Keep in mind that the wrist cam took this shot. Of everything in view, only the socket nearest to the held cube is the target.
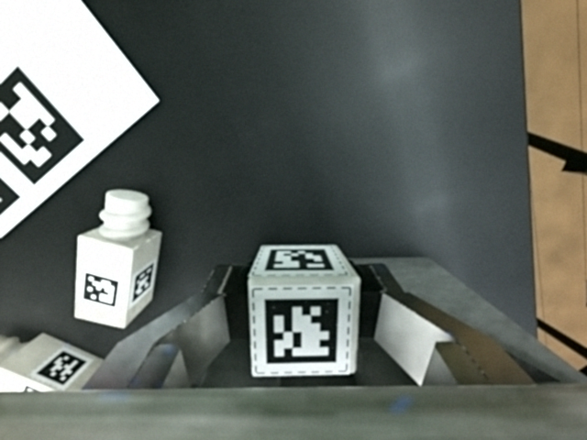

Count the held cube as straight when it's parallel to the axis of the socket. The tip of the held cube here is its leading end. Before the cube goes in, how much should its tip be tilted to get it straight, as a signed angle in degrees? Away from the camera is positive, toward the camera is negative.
+6°

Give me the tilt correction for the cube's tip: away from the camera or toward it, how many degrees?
Away from the camera, 6°

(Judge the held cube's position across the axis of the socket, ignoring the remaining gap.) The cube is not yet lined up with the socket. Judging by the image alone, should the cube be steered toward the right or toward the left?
Toward the right

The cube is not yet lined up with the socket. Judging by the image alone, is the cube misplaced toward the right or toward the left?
Toward the left
